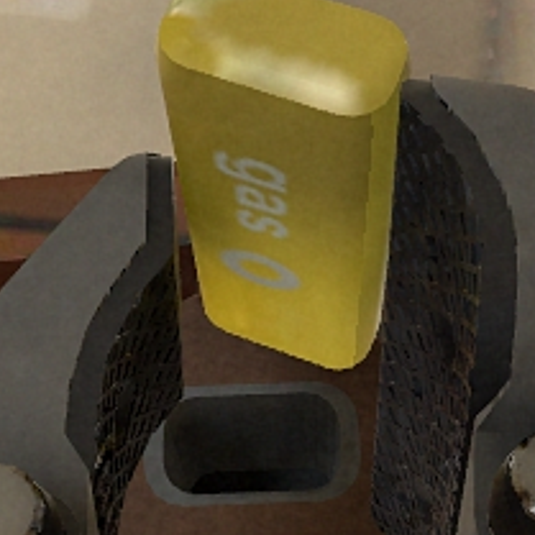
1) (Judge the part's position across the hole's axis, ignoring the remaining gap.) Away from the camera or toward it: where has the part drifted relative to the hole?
Away from it

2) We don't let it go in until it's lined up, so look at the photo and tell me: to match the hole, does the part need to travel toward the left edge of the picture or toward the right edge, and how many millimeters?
Toward the left edge, 6.6 mm

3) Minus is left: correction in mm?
-6.6 mm

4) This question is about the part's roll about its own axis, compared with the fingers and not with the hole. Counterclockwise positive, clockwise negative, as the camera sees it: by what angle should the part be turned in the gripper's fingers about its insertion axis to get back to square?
20°

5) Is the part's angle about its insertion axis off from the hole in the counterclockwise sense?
No.

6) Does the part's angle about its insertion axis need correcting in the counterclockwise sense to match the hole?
Yes.

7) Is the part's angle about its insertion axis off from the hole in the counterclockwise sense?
No.
